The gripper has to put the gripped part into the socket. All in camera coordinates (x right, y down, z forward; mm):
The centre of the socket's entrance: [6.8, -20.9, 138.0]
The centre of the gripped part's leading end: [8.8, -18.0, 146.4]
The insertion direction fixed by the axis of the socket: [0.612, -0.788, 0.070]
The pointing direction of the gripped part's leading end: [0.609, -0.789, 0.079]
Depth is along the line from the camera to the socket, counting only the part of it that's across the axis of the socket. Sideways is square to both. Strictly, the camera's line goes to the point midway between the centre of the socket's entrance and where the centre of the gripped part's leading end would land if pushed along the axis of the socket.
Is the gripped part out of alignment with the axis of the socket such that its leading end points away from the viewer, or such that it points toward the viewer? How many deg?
away, 1 degree

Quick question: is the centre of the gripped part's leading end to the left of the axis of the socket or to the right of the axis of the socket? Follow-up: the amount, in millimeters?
right, 3.8 mm

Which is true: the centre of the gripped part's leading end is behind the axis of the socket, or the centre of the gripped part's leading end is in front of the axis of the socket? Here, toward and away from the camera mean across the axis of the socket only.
behind
